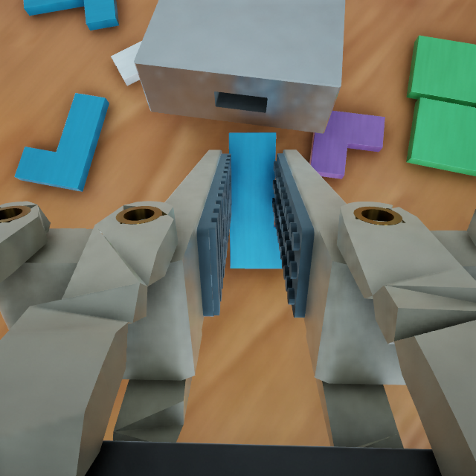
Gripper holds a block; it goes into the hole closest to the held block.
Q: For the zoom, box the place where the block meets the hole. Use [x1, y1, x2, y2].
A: [120, 40, 380, 300]
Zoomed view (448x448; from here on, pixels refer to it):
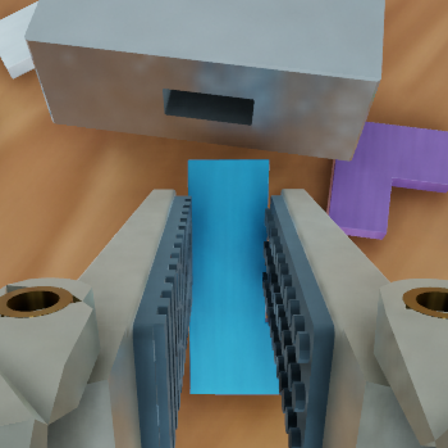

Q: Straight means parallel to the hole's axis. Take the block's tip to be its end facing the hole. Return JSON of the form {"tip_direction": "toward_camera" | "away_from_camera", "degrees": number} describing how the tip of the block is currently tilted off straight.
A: {"tip_direction": "toward_camera", "degrees": 36.4}

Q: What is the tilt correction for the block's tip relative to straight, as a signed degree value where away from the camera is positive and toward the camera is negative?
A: +36.4°

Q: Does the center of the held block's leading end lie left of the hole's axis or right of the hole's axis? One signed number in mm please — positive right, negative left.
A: 5.4

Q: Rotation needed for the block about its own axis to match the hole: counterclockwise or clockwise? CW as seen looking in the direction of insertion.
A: counterclockwise

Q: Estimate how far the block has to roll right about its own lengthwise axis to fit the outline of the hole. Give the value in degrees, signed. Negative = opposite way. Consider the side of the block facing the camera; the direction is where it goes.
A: -1.9

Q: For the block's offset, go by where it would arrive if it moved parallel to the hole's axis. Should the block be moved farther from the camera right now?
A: No

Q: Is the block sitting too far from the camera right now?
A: Yes
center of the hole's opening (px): (208, 107)
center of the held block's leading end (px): (228, 160)
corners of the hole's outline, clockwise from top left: (162, 88), (254, 99), (251, 125), (164, 114)
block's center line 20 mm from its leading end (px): (227, 269)
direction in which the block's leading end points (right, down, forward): [0.00, -0.97, -0.24]
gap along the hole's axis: 6.0 mm
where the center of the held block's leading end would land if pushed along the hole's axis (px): (232, 135)
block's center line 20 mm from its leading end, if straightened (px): (211, 252)
